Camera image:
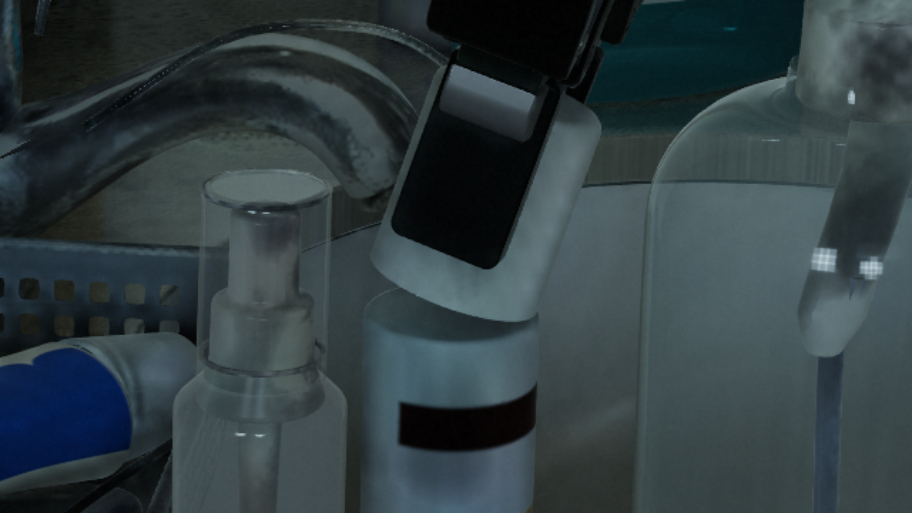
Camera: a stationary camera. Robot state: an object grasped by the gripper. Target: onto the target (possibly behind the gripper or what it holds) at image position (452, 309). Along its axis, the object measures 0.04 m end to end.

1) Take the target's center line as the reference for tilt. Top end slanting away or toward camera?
away
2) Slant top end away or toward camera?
toward
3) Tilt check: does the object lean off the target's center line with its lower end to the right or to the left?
Left
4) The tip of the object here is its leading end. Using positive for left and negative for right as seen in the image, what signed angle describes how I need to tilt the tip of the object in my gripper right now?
-17°
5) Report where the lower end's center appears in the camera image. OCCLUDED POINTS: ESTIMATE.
[453, 283]
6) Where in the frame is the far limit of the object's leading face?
[453, 257]
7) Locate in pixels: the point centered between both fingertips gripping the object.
[465, 229]
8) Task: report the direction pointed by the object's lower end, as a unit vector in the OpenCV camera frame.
[-0.32, 0.91, 0.28]
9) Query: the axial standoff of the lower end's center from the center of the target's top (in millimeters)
5.4 mm
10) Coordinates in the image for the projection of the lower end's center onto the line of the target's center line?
[453, 283]
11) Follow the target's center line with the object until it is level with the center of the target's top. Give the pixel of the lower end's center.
[452, 309]
